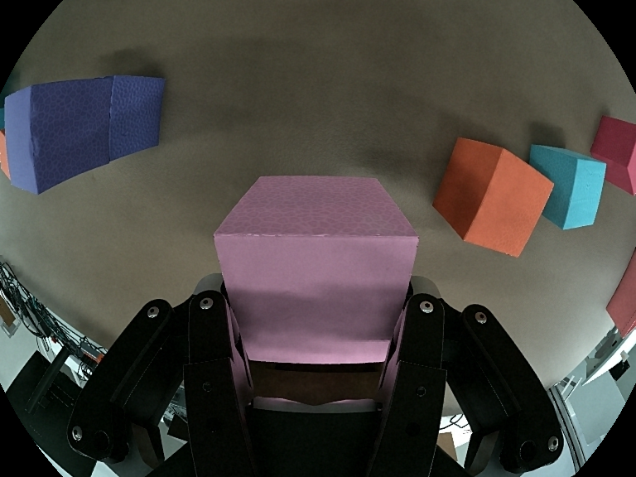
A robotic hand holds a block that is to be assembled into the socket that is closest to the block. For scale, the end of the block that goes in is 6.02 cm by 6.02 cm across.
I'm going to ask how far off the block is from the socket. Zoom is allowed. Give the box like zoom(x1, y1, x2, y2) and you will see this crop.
zoom(130, 130, 420, 420)
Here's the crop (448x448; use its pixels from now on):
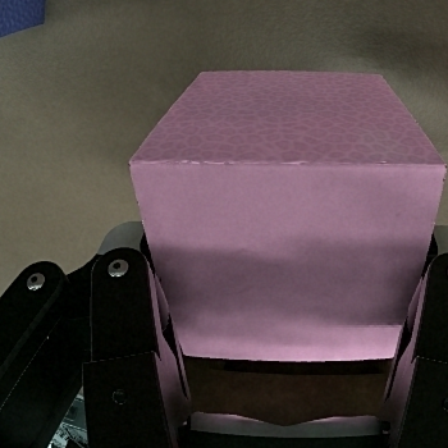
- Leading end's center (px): (289, 286)
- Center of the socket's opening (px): (303, 305)
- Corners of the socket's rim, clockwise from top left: (236, 249), (374, 251), (395, 373), (208, 368)
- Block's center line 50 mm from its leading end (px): (291, 152)
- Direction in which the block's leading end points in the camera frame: [-0.01, 0.86, 0.51]
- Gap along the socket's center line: 0.0172 m
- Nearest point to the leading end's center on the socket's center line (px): (304, 273)
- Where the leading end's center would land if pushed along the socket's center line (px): (290, 317)
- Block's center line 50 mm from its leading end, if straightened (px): (288, 151)
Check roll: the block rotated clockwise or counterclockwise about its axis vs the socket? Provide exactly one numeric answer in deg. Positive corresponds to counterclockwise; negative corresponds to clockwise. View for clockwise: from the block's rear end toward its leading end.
2
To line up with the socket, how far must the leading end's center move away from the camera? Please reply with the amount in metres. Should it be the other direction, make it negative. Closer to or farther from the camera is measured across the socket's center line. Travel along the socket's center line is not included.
0.0061
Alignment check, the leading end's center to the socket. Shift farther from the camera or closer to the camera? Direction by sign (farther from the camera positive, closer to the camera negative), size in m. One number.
0.0061
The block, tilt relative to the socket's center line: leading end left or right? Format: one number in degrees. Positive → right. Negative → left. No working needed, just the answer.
-1
